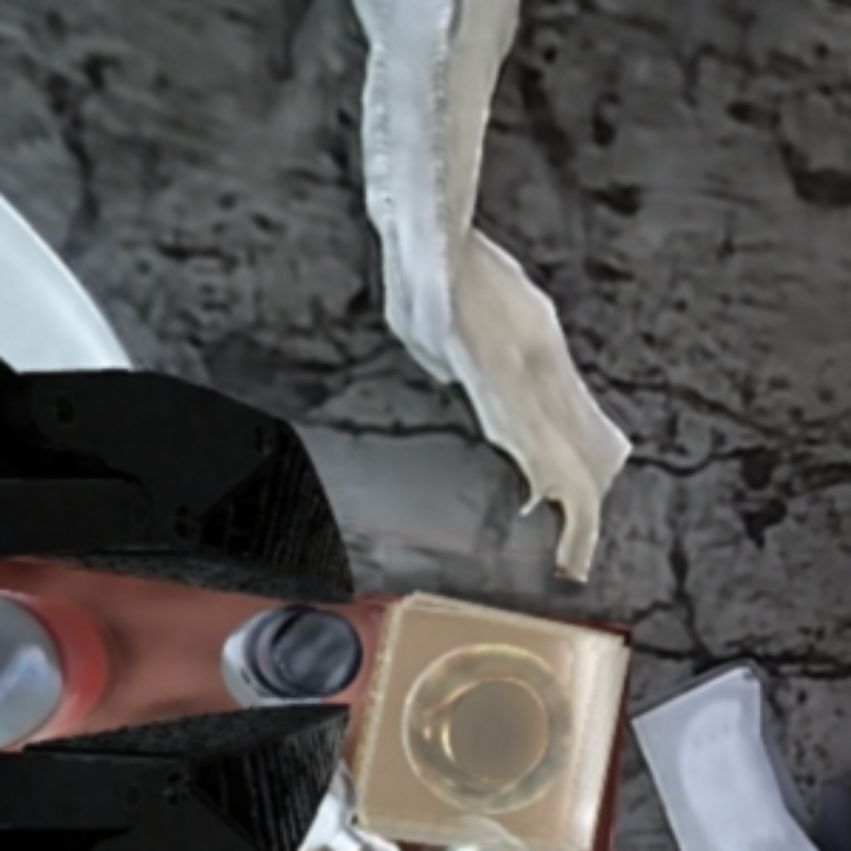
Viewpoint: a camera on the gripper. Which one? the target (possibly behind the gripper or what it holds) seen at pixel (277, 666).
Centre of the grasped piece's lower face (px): (289, 651)
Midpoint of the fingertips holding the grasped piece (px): (332, 653)
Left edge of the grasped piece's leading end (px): (240, 651)
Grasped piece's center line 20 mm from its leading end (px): (305, 652)
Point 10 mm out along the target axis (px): (276, 667)
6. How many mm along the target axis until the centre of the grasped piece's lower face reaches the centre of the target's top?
Hard to tell when looking along the axis: probably 0 to 25 mm. A side view would help.
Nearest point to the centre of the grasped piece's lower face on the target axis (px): (276, 667)
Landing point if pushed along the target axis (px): (289, 651)
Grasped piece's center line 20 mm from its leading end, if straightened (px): (288, 651)
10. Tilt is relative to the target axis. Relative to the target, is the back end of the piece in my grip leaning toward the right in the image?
Yes
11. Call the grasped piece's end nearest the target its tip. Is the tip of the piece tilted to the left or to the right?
The tip is tilted to the left.
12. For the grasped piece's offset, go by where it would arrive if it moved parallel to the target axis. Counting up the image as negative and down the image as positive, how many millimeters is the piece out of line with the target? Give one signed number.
-3.7 mm
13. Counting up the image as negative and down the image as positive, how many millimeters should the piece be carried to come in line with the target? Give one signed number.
+3.7 mm
